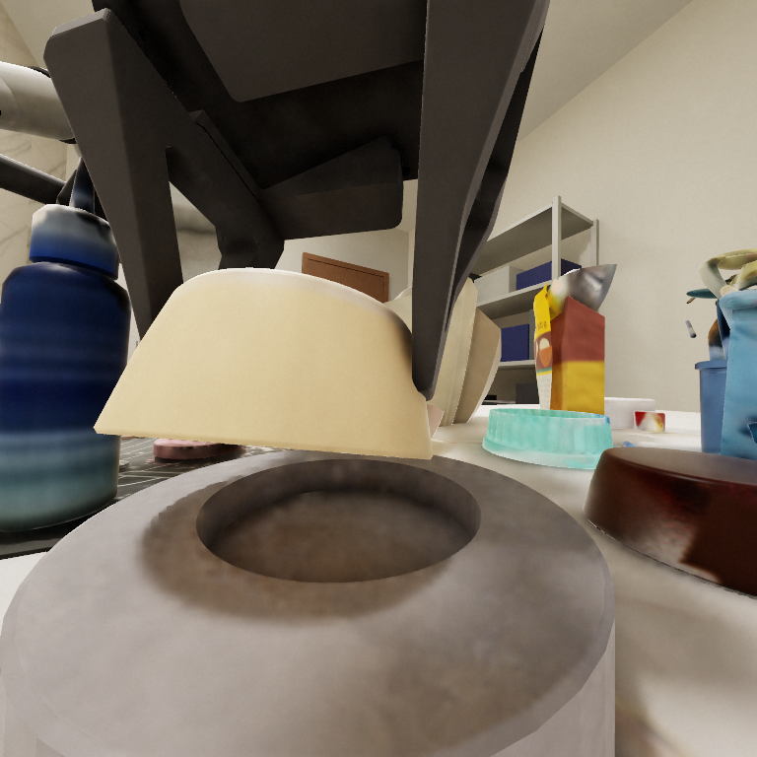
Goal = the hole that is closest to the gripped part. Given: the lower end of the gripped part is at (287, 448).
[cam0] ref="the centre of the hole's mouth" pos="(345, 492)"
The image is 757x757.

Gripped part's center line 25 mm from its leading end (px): (303, 347)
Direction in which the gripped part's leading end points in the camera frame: [-0.08, 0.96, -0.27]
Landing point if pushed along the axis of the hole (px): (285, 509)
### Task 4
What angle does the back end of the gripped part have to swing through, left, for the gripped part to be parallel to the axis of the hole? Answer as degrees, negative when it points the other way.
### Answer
5.9
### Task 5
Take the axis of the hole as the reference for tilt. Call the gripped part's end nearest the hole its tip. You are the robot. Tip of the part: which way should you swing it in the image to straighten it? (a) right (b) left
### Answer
a
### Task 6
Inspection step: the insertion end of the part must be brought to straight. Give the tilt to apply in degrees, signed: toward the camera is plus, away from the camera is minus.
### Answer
-13.5°
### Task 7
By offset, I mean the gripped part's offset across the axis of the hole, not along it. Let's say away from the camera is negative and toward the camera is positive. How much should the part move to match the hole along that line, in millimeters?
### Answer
-7.9 mm
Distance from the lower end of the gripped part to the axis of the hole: 16.4 mm
